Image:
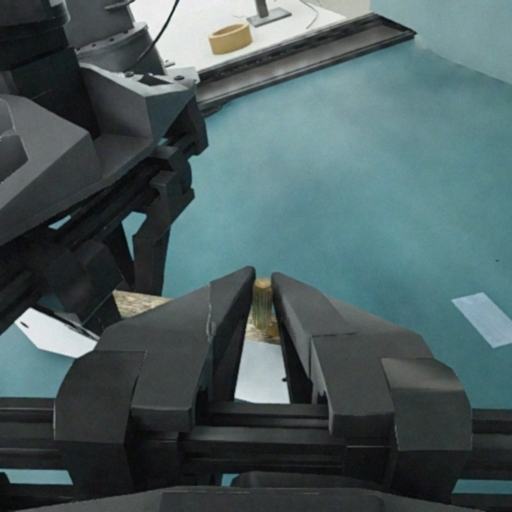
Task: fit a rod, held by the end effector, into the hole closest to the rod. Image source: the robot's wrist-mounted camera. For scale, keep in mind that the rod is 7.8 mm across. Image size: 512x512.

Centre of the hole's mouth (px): (278,329)
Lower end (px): (261,325)
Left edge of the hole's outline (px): (268,332)
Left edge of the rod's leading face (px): (253,326)
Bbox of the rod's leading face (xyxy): [252, 318, 270, 331]
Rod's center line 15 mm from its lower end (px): (262,299)
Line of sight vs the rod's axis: 40°
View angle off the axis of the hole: 43°
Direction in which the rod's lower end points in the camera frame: [-0.02, 0.76, 0.65]
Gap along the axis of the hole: 1.5 mm
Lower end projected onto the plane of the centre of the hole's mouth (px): (262,327)
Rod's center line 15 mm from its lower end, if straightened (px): (252,300)
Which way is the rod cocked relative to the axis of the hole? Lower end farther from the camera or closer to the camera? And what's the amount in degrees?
6° farther
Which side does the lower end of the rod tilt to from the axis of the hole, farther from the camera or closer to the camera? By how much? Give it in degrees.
6° farther
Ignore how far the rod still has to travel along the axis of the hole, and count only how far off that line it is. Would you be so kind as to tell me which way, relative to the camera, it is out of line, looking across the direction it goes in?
Away from the camera
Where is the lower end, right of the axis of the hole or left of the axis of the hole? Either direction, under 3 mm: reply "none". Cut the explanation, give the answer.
Left
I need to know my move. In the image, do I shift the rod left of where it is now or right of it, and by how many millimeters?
Right of it, 5.9 mm
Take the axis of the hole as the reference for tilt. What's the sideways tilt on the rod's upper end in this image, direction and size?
Right, 15°
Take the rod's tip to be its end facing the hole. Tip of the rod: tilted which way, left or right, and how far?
15° to the left
